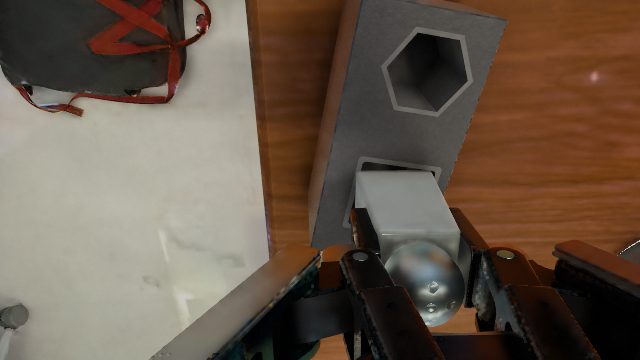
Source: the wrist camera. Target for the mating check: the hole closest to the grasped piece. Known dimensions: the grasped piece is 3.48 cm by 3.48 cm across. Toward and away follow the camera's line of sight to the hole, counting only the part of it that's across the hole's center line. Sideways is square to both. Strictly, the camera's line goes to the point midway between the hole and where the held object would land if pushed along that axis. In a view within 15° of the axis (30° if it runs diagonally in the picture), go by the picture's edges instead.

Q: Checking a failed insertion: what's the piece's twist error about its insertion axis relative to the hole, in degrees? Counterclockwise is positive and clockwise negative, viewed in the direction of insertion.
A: 10°
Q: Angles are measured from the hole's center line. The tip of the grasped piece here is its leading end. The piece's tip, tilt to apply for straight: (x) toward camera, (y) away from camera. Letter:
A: x
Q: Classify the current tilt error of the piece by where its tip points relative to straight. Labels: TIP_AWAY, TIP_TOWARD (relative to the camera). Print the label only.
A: TIP_AWAY
